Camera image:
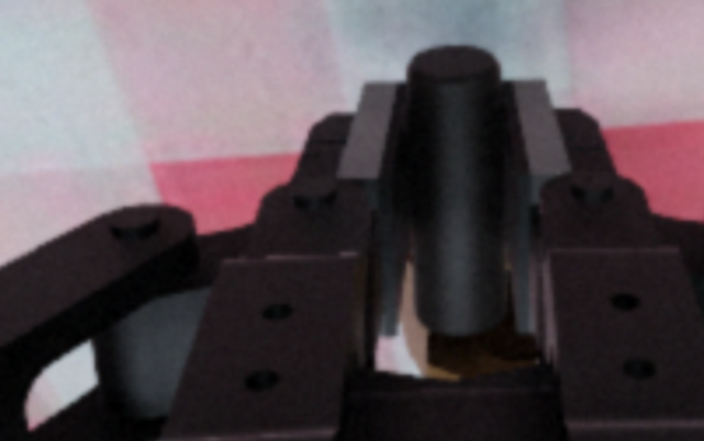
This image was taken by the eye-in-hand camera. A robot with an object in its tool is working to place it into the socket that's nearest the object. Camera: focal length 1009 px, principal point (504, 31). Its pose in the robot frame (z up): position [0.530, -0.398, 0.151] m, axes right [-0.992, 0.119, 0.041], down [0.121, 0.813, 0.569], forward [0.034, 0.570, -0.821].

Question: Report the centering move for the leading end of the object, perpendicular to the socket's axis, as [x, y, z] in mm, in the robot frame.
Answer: [-10.0, 0.0, -0.4]
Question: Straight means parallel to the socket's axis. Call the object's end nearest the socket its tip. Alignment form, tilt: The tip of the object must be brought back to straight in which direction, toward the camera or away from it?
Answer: The tip must be brought back 13.9° away from the camera.
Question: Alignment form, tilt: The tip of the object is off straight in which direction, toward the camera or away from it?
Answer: The tip is off straight by 13.9° toward the camera.
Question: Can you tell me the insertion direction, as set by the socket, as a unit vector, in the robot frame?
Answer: [0.00, 1.00, 0.00]
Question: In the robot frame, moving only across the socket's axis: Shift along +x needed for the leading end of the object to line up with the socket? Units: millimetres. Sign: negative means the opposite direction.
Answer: -10
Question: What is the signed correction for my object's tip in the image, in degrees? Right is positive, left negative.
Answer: 8.3°
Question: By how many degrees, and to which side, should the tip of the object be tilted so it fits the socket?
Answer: 8.3° to the right
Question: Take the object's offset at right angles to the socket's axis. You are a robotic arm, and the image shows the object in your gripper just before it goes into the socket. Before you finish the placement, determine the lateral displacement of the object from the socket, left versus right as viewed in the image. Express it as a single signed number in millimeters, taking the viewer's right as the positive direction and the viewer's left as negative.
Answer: -10 mm
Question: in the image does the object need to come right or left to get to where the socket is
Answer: right
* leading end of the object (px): (460, 307)
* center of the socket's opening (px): (524, 308)
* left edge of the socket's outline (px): (461, 321)
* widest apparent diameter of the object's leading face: 94 px
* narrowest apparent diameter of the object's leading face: 56 px
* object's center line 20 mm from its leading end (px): (457, 196)
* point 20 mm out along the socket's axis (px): (509, 220)
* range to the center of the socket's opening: 16.9 cm
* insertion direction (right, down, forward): [0.12, 0.81, 0.57]
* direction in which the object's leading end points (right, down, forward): [0.01, 0.94, 0.34]
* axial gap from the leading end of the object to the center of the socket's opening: 2 mm
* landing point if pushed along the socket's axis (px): (463, 317)
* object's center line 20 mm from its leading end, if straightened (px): (441, 218)
